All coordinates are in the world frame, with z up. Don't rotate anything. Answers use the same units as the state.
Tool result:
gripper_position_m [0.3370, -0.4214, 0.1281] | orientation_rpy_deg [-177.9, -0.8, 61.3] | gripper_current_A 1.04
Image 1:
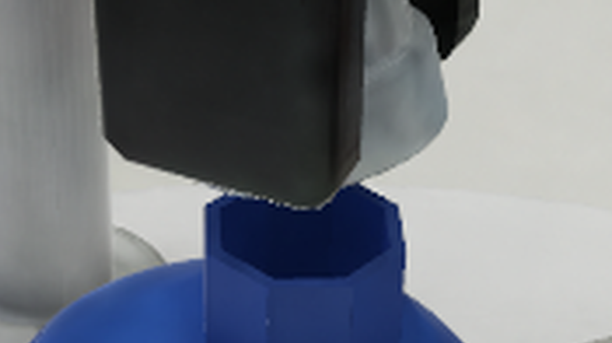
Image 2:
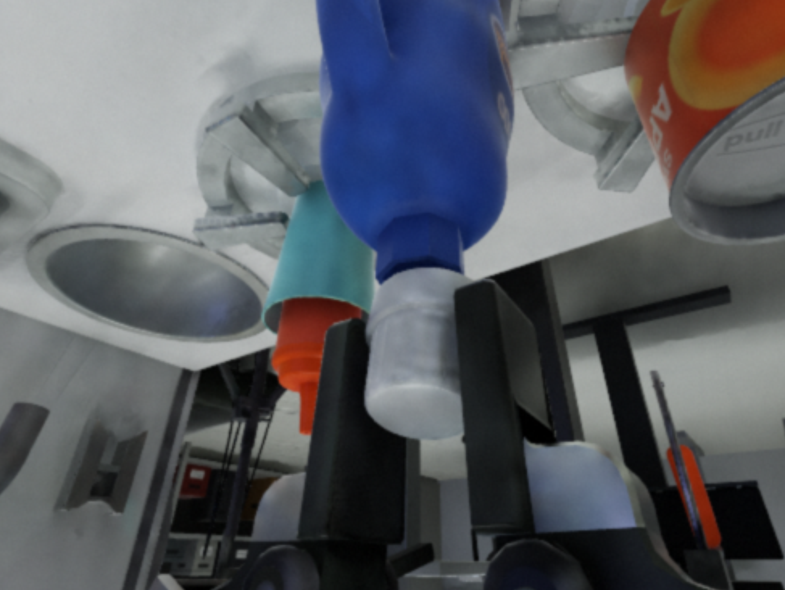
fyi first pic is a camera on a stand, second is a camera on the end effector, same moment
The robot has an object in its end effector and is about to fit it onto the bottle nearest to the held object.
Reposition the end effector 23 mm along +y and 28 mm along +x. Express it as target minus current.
[0.0280, 0.0230, 0.0000]
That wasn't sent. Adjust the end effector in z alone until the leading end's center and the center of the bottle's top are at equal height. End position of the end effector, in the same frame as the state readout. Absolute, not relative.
[0.3370, -0.4214, 0.1198]
